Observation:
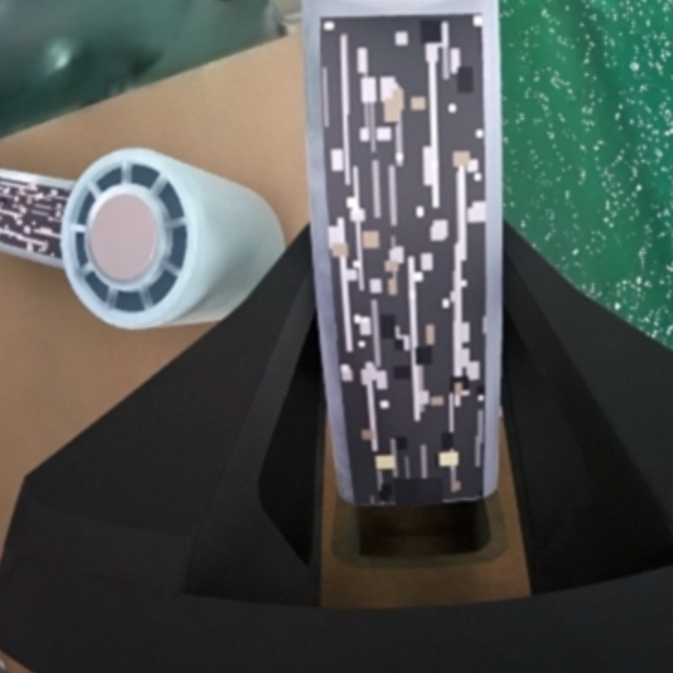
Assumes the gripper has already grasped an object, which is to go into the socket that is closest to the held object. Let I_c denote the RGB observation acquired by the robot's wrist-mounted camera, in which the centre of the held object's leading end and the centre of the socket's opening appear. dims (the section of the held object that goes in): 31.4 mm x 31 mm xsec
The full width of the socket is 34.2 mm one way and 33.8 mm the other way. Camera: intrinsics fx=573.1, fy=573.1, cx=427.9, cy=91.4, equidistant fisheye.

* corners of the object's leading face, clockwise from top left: (346, 420), (478, 414), (501, 499), (336, 507)
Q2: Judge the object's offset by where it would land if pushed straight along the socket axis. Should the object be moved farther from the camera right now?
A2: Yes
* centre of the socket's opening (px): (417, 509)
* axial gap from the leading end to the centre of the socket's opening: 28.4 mm
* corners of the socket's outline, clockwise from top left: (353, 469), (477, 466), (495, 551), (345, 556)
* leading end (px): (415, 458)
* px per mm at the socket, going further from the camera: 2.6
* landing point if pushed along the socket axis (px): (417, 542)
